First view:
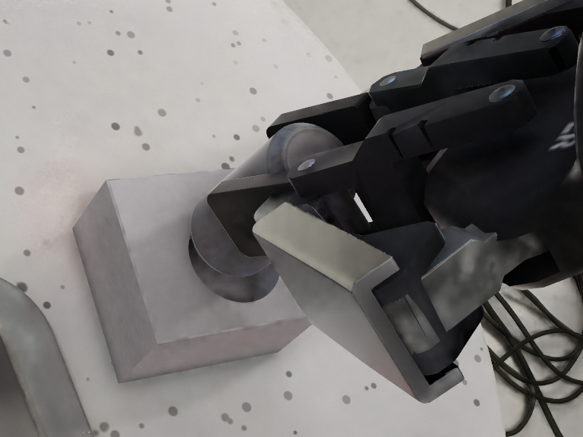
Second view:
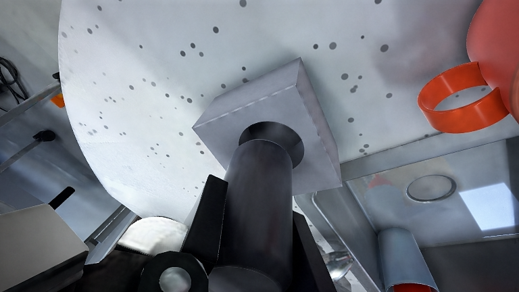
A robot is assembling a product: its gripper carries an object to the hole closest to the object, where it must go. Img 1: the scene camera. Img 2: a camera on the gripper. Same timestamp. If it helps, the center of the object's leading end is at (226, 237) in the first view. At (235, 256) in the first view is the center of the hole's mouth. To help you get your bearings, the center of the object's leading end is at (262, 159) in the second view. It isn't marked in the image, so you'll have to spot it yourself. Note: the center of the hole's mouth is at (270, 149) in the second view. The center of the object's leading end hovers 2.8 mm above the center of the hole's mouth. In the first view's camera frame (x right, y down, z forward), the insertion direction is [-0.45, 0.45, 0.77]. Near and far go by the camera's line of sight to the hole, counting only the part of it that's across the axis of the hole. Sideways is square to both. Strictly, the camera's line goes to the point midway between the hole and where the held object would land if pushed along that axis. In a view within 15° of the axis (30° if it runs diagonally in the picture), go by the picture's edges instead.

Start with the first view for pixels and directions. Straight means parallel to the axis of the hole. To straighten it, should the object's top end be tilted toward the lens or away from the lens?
Away from the lens, 2 degrees.

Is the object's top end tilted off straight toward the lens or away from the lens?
Toward the lens, 2 degrees.

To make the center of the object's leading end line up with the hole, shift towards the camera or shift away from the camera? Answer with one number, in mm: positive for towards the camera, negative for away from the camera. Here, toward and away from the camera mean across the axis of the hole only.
+0.8

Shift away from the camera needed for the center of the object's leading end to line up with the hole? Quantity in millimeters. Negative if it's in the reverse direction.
-0.8

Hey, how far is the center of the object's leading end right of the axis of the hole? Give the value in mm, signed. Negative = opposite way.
-5.6

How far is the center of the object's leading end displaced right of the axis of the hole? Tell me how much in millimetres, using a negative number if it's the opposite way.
-5.6
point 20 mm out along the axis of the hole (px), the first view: (263, 226)
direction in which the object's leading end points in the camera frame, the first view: [-0.49, 0.37, 0.79]
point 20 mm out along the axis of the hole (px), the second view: (262, 181)
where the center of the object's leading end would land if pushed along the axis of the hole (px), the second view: (263, 156)
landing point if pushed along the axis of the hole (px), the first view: (223, 241)

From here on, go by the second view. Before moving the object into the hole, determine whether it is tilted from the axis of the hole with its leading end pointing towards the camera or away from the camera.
away

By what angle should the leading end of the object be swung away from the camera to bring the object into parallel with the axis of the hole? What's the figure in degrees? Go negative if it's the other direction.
-4
